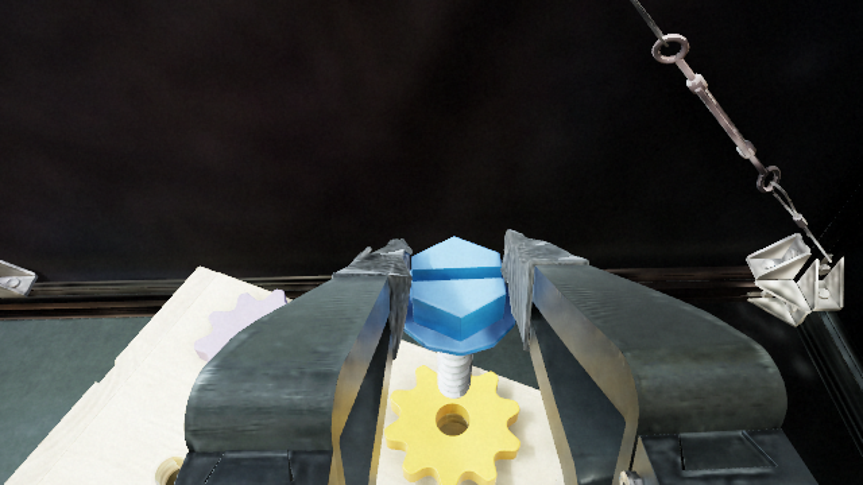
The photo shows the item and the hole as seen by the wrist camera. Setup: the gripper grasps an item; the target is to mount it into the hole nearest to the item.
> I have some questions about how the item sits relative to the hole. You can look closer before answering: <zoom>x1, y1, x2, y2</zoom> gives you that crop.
<zoom>340, 255, 570, 485</zoom>
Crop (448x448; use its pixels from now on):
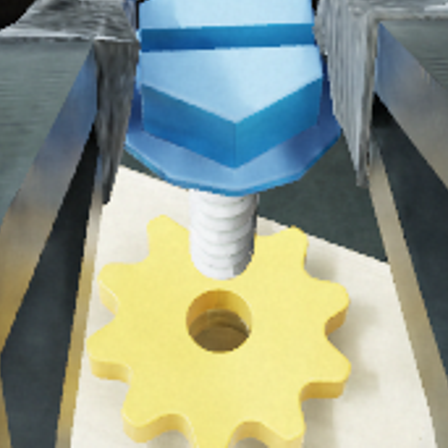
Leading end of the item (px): (222, 250)
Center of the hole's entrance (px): (219, 320)
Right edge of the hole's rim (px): (253, 322)
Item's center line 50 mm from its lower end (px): (227, 76)
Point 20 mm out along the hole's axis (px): (221, 274)
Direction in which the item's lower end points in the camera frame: [0.02, 0.67, 0.74]
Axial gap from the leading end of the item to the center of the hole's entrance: 37.4 mm
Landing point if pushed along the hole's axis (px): (218, 340)
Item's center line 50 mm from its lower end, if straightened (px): (230, 81)
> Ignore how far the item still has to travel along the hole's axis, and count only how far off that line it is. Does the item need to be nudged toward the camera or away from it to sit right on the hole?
Away from it
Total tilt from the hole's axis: 1 deg
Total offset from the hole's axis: 4.2 mm
